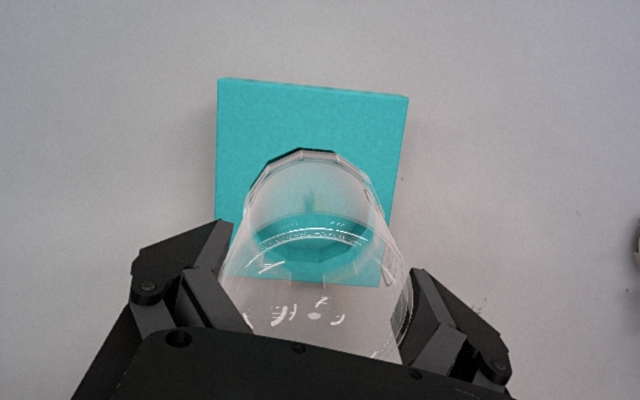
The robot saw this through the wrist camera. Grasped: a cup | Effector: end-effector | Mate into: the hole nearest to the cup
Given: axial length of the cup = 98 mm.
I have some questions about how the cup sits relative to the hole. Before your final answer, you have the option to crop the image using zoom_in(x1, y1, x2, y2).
zoom_in(200, 80, 500, 380)
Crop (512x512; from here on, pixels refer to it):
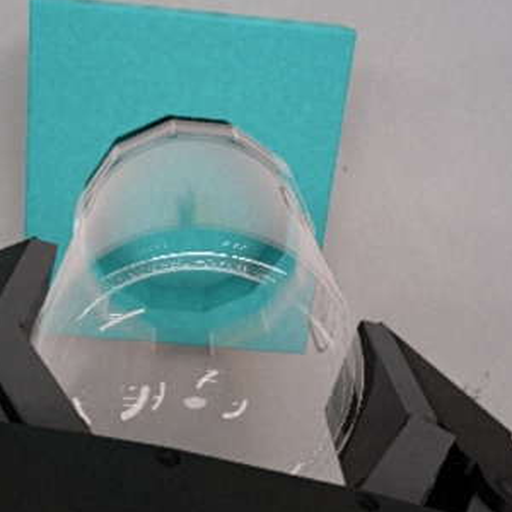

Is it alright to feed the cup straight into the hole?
No. Move the cup 2.2 mm left and 3.4 mm away from the camera. Then guide it straight in.
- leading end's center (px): (192, 231)
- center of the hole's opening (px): (186, 218)
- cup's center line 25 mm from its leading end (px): (193, 260)
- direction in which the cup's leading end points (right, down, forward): [-0.02, -0.31, 0.95]
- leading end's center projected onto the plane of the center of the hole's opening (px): (192, 209)
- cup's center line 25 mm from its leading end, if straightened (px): (192, 260)
